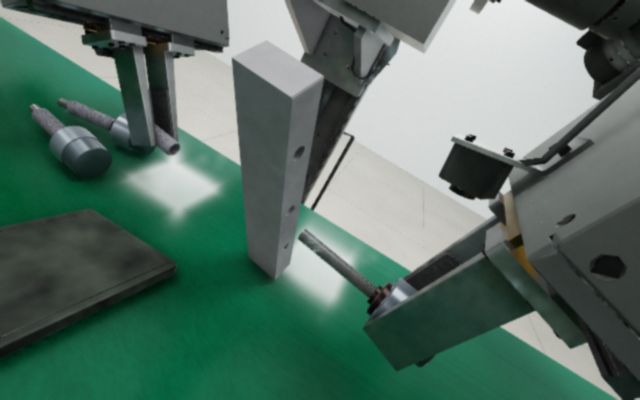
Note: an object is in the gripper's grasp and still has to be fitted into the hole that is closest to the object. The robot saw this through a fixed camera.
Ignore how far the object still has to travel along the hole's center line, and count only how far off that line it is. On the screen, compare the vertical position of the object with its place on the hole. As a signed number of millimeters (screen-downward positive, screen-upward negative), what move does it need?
-6.9 mm

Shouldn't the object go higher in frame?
Yes
